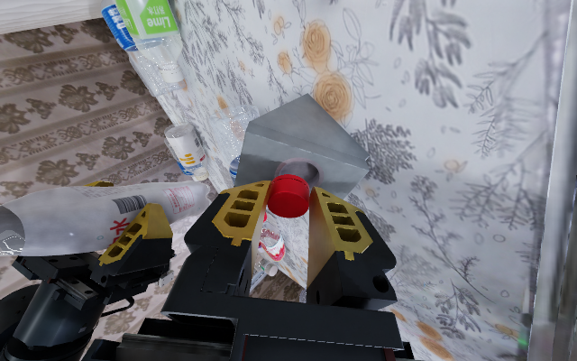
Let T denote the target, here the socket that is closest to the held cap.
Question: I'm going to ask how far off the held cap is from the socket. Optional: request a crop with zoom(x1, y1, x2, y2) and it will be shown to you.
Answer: zoom(220, 100, 330, 210)
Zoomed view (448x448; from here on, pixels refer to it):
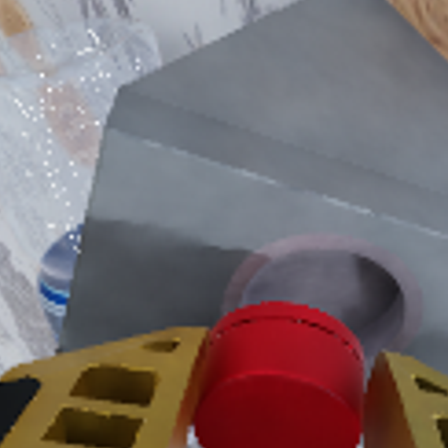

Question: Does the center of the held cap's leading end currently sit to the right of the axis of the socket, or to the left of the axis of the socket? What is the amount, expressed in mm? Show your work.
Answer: Leading end at (283, 360), socket at (321, 313)
Gap along the axis ≈ 20.5 mm
Pushed straight in, it lands at (286, 285)
Its miss has a component of 34.9 px left
Scale that way ≈ 4.87 px/mm
Offset = 34.9 / 4.87 = 7.2 mm
Answer: 7.2 mm left

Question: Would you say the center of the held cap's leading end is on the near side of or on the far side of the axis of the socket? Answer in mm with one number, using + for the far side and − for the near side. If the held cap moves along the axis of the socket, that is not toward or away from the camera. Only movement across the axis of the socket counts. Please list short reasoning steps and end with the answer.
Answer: Leading end at (283, 360), socket at (321, 313)
Gap along the axis ≈ 20.5 mm
Pushed straight in, it lands at (286, 285)
Its miss has a component of 27.3 px to the near side
Scale that way ≈ 3.56 px/mm
Offset = 27.3 / 3.56 = 7.7 mm
Answer: -7.7

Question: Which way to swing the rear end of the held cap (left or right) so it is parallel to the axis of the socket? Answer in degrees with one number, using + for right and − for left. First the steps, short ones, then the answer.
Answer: Leading end at (283, 360)
10 mm back along its center line: (278, 402)
If it were straight, that would be at (281, 402)
The difference has a component of 3.3 px left
At about 5.74 px/mm, that's 3.3 / 5.74 = 0.6 mm
Its rear end leans asin(0.6 / 10) = 3° that way, so its leading end points right
Answer: 3

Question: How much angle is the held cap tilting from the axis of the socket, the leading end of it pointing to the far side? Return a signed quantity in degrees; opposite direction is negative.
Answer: 0

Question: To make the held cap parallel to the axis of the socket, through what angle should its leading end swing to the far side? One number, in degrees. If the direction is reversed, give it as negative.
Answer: 0

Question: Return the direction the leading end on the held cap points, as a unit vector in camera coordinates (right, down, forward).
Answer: [0.10, -0.70, 0.71]

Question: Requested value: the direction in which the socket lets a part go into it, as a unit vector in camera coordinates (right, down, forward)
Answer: [0.04, -0.71, 0.70]

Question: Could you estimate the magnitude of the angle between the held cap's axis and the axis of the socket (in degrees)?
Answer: 3
